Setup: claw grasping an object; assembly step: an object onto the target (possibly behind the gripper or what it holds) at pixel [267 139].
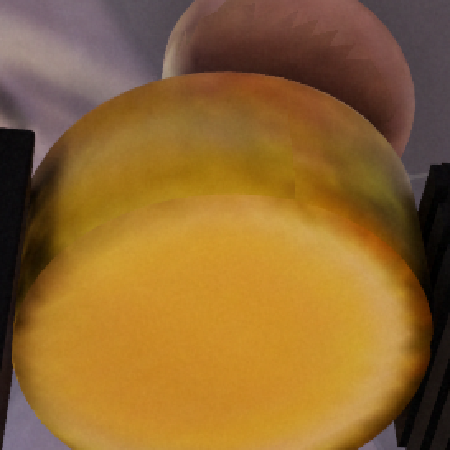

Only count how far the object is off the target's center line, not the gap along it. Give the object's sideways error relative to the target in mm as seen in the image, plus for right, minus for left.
-0.8 mm

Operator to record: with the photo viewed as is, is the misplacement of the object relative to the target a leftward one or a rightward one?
Leftward

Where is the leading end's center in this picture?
(218, 220)

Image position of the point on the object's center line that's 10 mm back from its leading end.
(219, 310)

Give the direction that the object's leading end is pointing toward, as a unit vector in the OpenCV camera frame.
[-0.02, -0.48, 0.88]

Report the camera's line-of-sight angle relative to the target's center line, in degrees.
40.8 degrees

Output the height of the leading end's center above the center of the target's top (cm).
1.19 cm

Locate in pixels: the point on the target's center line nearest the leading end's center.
(226, 225)

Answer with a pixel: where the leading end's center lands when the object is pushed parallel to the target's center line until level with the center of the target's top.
(259, 134)

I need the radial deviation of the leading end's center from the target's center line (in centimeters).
0.08 cm
